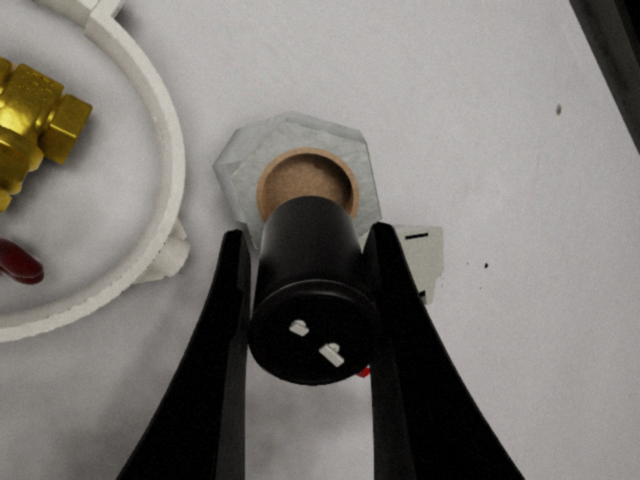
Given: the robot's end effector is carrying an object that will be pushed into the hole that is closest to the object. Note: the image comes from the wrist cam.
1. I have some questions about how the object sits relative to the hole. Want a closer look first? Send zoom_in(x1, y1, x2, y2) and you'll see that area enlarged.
zoom_in(200, 100, 550, 450)
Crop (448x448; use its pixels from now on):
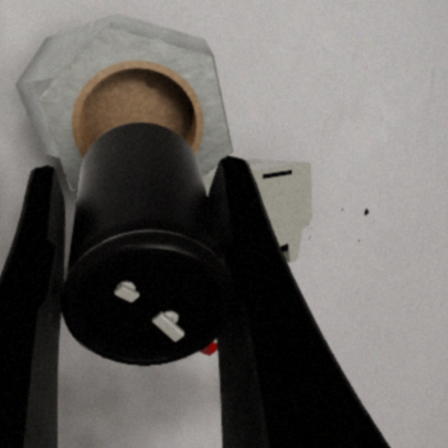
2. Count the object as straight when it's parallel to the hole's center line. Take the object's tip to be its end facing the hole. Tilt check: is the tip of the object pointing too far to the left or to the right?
left
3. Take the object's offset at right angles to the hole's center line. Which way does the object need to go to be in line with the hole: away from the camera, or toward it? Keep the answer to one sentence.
It needs to go toward the camera.
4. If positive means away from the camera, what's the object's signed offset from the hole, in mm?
+5.4 mm
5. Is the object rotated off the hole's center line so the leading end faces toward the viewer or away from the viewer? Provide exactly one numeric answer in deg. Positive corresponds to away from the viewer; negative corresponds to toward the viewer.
-7
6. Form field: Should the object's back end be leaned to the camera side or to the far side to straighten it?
The back end should be leaned 7° to the camera side.
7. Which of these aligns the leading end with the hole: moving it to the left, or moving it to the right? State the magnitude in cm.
Left, 0.14 cm
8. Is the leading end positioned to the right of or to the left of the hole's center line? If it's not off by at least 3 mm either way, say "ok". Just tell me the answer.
ok
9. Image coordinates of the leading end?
(140, 173)
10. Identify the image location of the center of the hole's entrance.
(138, 126)
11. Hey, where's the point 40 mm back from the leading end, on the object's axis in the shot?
(147, 293)
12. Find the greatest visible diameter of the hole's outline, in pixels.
117 px
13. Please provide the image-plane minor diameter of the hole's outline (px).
111 px
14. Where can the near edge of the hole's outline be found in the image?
(142, 68)
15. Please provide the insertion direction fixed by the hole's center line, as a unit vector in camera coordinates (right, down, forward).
[0.00, -0.41, 0.91]
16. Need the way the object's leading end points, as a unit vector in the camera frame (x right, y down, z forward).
[-0.05, -0.52, 0.85]
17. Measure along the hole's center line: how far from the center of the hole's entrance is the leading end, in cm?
1.85 cm
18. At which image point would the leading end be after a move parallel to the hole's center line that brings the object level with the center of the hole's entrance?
(141, 146)
